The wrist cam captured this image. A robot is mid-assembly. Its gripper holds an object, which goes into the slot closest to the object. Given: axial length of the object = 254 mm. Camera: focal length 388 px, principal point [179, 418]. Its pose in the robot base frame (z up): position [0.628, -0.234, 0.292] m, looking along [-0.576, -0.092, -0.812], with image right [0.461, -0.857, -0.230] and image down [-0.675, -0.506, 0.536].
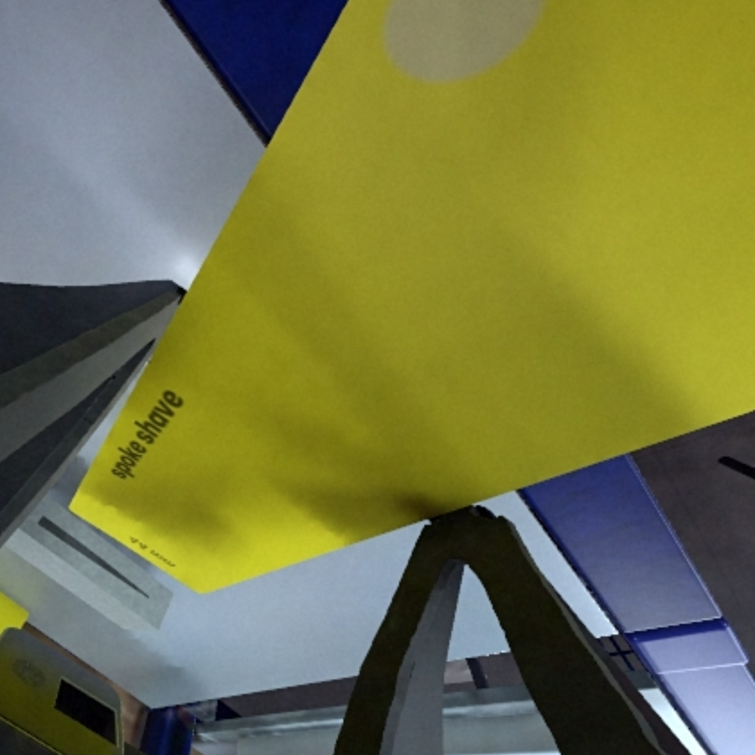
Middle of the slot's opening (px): [98, 558]
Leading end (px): [135, 551]
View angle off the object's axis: 22 degrees
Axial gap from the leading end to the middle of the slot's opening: 42.2 mm
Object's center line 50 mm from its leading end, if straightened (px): [203, 537]
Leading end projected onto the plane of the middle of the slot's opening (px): [95, 560]

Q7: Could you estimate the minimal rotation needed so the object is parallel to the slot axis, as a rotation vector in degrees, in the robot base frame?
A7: [4, 0, -14]

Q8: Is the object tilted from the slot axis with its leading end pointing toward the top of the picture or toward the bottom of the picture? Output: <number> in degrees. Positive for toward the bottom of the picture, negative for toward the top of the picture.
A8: 9

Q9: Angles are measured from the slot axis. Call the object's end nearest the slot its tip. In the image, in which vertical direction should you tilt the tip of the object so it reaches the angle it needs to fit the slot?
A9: Up

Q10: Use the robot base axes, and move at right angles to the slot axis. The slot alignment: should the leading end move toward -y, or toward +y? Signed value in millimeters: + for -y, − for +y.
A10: 0.7

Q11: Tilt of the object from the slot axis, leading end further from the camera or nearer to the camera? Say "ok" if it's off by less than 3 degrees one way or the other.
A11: Further

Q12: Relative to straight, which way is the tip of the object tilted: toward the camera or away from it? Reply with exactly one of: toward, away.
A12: away

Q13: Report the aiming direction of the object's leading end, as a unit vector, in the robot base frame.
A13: [-0.96, 0.02, -0.27]

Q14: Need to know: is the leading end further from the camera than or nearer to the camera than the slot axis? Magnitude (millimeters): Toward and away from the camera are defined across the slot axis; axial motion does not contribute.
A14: Nearer, 1.4 mm

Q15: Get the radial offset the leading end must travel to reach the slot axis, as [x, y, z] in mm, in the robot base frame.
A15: [0.2, -0.7, -1.3]
